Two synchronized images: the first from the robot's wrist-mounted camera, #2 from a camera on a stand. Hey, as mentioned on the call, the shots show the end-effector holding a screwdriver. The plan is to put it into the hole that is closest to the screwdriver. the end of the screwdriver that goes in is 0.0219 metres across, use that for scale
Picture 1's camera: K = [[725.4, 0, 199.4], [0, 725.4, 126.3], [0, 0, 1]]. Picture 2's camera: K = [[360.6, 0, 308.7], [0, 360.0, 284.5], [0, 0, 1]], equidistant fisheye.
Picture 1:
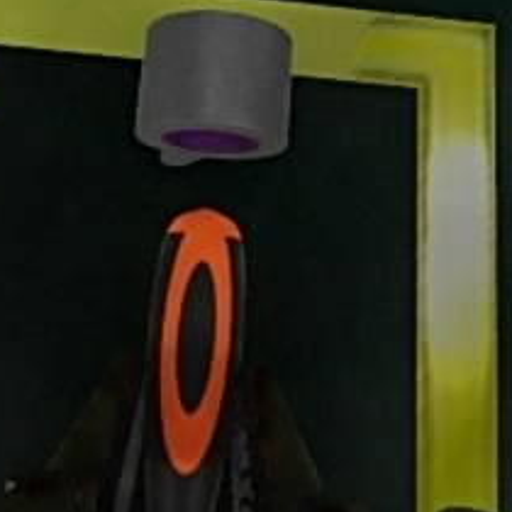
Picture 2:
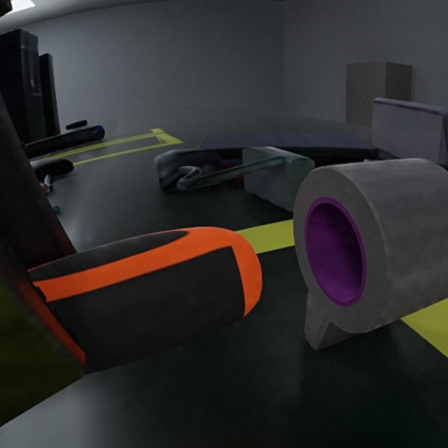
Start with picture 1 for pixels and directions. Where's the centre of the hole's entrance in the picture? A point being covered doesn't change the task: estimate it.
[210, 142]

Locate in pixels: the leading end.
[206, 209]

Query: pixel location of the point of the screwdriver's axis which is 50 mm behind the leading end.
[187, 423]

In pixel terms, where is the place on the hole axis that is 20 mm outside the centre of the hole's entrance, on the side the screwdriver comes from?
[204, 219]

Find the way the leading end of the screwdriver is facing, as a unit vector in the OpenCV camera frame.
[0.09, -0.96, 0.25]

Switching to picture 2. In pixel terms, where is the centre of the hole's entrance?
[331, 252]

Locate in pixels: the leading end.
[260, 265]

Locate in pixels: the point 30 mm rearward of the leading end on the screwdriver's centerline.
[114, 304]

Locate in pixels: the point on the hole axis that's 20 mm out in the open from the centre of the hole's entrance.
[248, 274]

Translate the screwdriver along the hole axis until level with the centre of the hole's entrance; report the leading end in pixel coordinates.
[332, 246]

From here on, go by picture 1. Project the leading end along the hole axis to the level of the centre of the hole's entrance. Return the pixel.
[212, 140]

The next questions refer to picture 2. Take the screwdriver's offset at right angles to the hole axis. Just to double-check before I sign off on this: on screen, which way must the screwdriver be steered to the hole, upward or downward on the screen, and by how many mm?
Downward, 1.3 mm

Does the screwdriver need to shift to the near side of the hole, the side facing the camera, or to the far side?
far

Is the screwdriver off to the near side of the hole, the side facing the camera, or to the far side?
near
